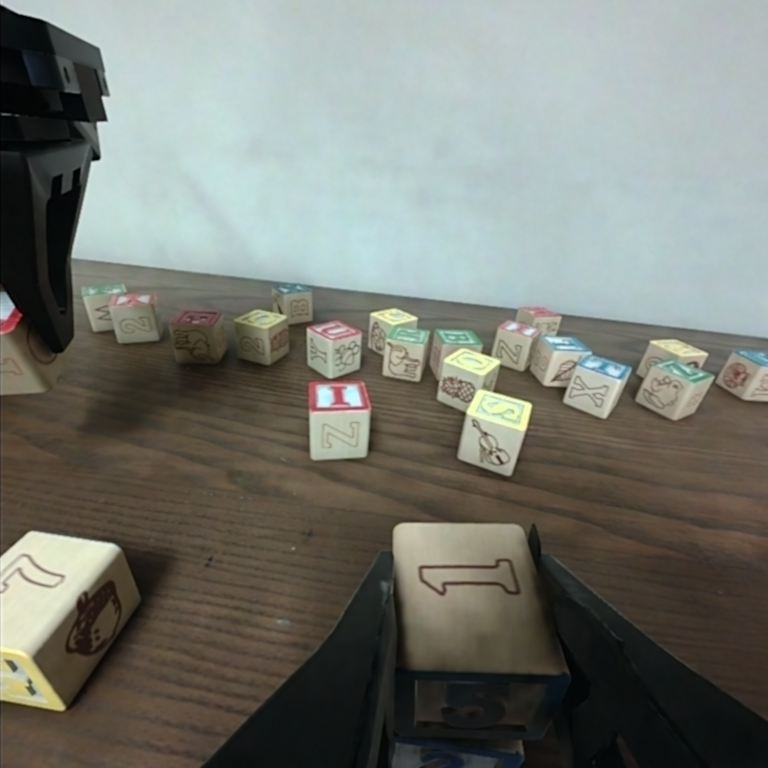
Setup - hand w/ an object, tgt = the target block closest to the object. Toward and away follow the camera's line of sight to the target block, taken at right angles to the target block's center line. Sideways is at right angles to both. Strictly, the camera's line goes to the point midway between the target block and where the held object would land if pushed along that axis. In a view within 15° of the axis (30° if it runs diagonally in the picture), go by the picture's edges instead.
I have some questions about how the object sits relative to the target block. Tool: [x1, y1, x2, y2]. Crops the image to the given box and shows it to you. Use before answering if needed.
[370, 498, 640, 768]
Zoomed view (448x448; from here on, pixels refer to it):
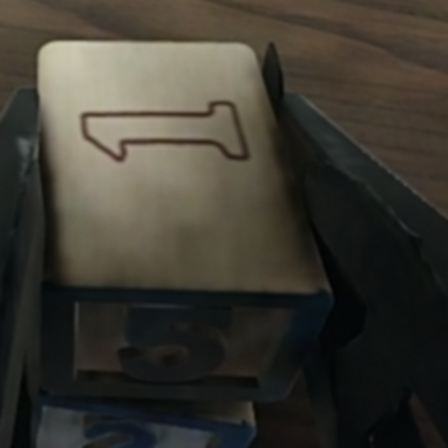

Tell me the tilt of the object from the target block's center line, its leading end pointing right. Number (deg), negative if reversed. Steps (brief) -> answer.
Leading end at x=146, y=263
20 mm back along its center line: x=156, y=188
If it were straight, that would be at x=173, y=183
The difference has a component of 14.5 px left
At about 8.5 px/mm, that's 14.5 / 8.5 = 1.7 mm
Its upper end leans asin(1.7 / 20) = 5° that way, so its leading end points right
=> 5

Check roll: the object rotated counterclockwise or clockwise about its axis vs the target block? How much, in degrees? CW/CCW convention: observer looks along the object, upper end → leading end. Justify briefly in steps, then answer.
Across its leading end, its midline runs from x=43, y=260 to x=250, y=266
Matched to the target block, that would run from x=43, y=254 to x=251, y=272
So it's rolled about 3° counterclockwise
=> Counterclockwise, 3°

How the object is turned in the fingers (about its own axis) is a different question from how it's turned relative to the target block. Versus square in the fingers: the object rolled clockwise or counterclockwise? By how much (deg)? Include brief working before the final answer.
Across its leading end, its midline runs from x=43, y=260 to x=250, y=266
Square in the fingers, that would run from x=43, y=256 to x=251, y=270
So it's rolled about 2° counterclockwise
=> Counterclockwise, 2°

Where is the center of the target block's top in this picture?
x=137, y=276

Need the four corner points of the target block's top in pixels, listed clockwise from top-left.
x=47, y=162, x=215, y=186, x=257, y=429, x=33, y=394

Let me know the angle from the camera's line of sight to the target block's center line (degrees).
27°

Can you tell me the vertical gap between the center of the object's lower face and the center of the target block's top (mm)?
3.7 mm

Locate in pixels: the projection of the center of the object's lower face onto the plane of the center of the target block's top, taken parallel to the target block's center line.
x=141, y=276
